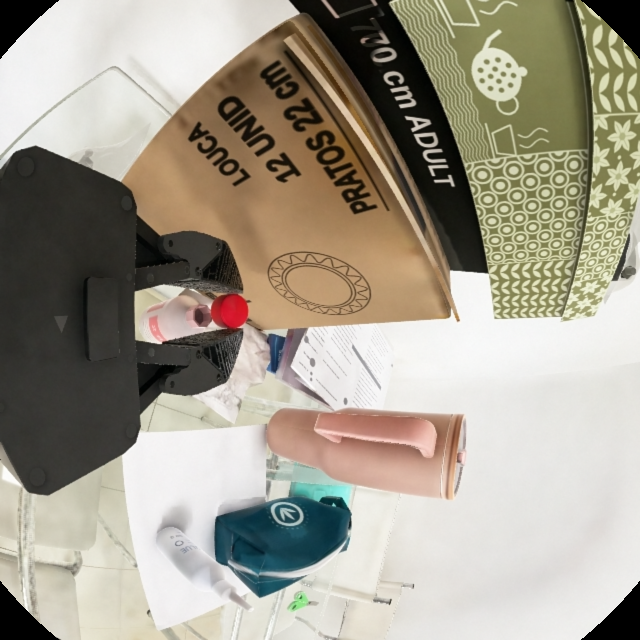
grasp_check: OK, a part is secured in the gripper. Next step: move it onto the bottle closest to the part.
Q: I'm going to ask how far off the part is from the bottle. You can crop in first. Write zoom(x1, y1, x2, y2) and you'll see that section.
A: zoom(170, 240, 270, 340)
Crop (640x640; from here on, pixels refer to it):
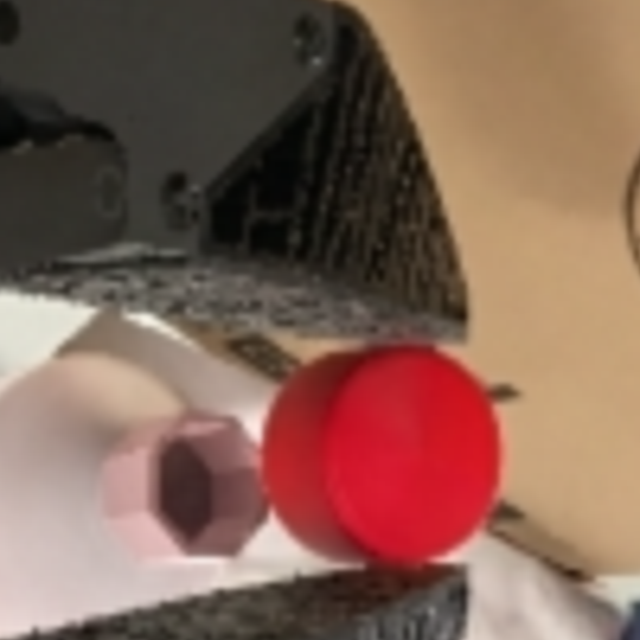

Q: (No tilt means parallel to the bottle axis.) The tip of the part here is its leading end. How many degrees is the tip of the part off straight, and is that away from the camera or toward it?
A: 6°, away from the camera

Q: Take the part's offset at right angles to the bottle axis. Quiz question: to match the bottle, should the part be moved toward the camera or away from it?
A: Toward it
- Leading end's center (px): (347, 457)
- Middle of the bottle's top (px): (211, 483)
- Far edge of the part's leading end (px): (435, 442)
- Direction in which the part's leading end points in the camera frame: [-0.76, 0.00, 0.65]
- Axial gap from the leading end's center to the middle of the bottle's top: 26 mm
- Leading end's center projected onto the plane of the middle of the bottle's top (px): (227, 479)
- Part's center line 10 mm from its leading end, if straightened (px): (400, 448)
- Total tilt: 7°
